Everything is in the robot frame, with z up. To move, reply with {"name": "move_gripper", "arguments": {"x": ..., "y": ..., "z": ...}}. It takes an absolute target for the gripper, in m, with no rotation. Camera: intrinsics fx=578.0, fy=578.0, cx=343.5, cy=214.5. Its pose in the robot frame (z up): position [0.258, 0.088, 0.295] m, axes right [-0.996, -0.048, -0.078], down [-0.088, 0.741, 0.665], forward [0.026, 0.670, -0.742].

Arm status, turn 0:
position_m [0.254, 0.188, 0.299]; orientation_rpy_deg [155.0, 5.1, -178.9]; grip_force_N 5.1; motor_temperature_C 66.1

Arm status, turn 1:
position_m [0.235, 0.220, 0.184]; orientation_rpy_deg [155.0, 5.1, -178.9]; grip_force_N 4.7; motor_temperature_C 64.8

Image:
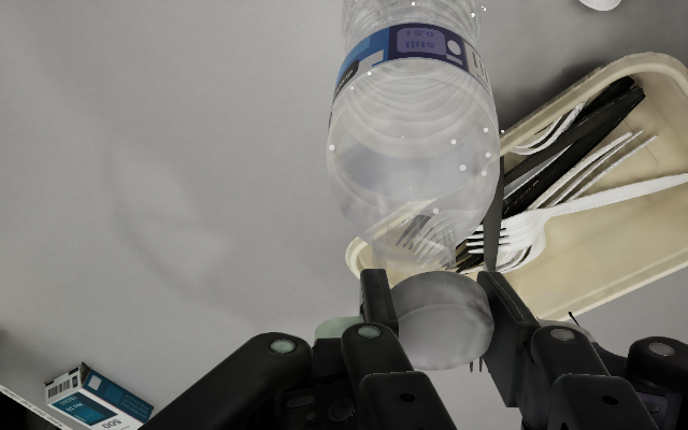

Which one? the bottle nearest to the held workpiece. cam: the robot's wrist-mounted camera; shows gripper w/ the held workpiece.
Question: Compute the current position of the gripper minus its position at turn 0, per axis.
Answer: [-0.019, 0.032, -0.115]
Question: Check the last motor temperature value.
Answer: 64.8 C
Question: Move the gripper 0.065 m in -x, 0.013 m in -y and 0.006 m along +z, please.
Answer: {"name": "move_gripper", "arguments": {"x": 0.170, "y": 0.207, "z": 0.190}}
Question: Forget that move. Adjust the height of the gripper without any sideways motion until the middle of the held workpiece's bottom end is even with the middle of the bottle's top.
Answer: {"name": "move_gripper", "arguments": {"x": 0.235, "y": 0.220, "z": 0.174}}
